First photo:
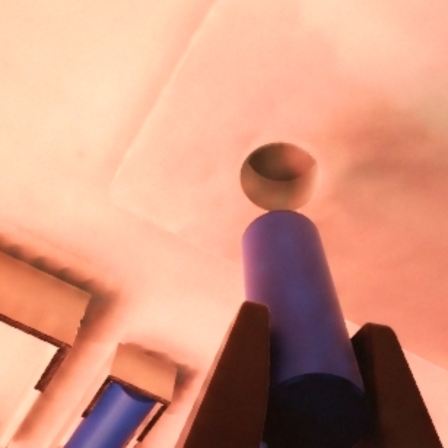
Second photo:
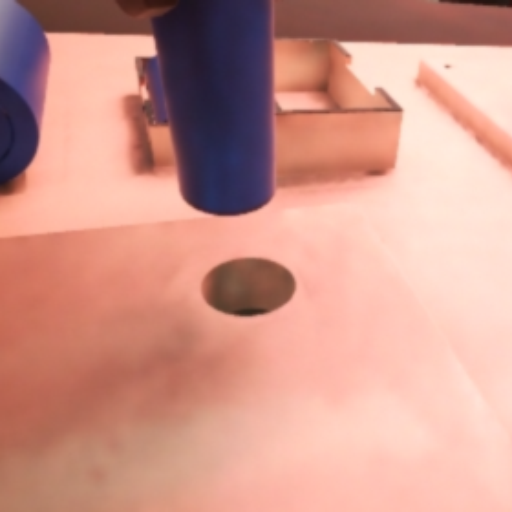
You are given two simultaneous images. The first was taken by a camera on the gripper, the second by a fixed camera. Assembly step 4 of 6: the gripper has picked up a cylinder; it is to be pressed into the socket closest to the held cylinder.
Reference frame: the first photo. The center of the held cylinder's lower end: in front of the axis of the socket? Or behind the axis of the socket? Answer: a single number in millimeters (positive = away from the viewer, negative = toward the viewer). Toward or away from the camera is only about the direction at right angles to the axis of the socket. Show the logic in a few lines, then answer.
The first photo: leading end at (280, 244), socket at (280, 178)
The second photo: leading end at (229, 188), socket at (249, 284)
Let g be the gap along the axis, d the offset away from the first photo's camera, and s the offset to the right in the first photo
s ≈ 0.6 mm
In the first photo it looks 12.9 mm out along the axis: 0.49 g + 0.87 d = 12.9
In the second photo it looks 16.8 mm out along the axis: 0.77 g + 0.49 d - 0.41 s = 16.8
Solving: g = 19.8 mm, d = 3.7 mm
Answer: 3.7
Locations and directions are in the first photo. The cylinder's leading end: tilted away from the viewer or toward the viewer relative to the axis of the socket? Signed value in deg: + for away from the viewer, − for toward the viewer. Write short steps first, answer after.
Leading end at (280, 244)
30 mm back along its center line: (297, 336)
If it were straight, that would be at (277, 350)
The difference has a component of 13.3 px toward the viewer
At about 4.77 px/mm, that's 13.3 / 4.77 = 2.8 mm
Its rear end leans asin(2.8 / 30) = 5° that way, so its leading end points away from the viewer
Answer: 5
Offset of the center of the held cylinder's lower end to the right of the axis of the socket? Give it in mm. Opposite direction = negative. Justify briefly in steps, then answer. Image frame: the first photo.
Leading end at (280, 244), socket at (280, 178)
Gap along the axis ≈ 19.9 mm
Pushed straight in, it lands at (282, 192)
Its miss has a component of 2.8 px to the right
Scale that way ≈ 4.6 px/mm
Offset = 2.8 / 4.6 = 0.6 mm
Answer: 0.6
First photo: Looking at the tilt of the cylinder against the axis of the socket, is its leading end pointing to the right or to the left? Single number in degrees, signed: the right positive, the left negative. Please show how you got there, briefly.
Leading end at (280, 244)
30 mm back along its center line: (297, 336)
If it were straight, that would be at (277, 350)
The difference has a component of 19.9 px to the right
At about 6.26 px/mm, that's 19.9 / 6.26 = 3.2 mm
Its rear end leans asin(3.2 / 30) = 6° that way, so its leading end points to the left
Answer: -6
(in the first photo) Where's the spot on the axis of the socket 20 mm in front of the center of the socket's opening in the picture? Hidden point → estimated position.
(278, 229)
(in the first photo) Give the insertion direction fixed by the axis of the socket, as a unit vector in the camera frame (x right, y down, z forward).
[0.05, -0.50, 0.87]
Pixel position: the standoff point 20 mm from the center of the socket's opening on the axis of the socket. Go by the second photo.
(246, 195)
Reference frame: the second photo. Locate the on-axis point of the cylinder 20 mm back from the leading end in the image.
(219, 81)
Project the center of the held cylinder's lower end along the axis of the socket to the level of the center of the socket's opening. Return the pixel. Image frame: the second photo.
(233, 277)
